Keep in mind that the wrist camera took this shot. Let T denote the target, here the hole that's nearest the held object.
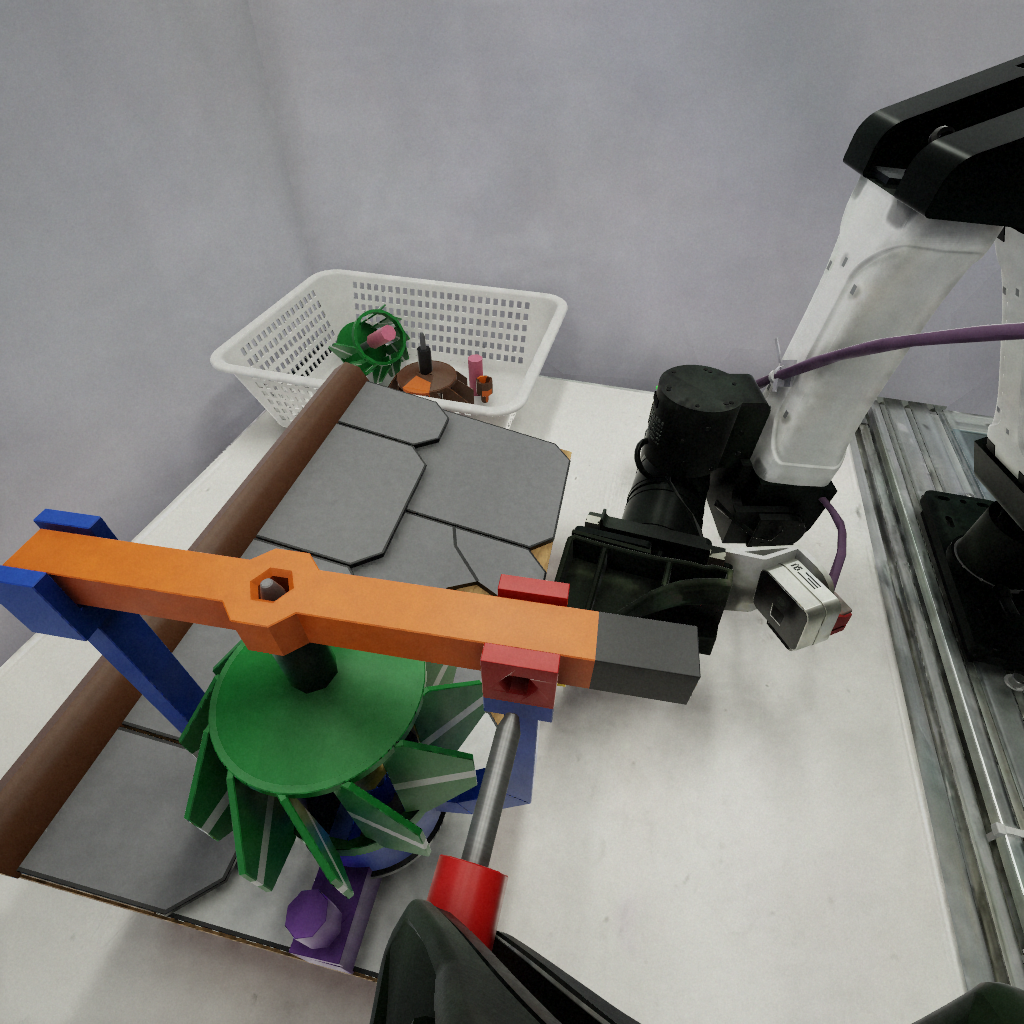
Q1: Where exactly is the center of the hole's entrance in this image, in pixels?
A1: [518, 685]
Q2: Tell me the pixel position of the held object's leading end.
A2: [512, 714]
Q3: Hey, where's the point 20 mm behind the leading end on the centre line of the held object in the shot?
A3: [489, 803]
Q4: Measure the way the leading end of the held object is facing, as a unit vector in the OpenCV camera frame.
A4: [0.25, -0.78, 0.56]
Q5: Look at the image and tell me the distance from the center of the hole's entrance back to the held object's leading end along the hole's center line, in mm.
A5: 3.7
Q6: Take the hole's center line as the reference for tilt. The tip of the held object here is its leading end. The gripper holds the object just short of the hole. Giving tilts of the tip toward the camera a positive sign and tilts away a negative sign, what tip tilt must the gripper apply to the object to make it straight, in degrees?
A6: -9°
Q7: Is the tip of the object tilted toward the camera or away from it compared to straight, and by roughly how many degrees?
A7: Toward the camera, 9°
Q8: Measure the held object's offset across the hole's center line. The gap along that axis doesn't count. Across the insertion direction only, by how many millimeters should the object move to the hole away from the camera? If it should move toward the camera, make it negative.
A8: -7.8 mm
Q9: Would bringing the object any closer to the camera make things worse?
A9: No
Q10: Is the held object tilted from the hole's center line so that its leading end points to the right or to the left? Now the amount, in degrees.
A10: 4° right
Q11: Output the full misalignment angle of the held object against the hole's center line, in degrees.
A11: 10
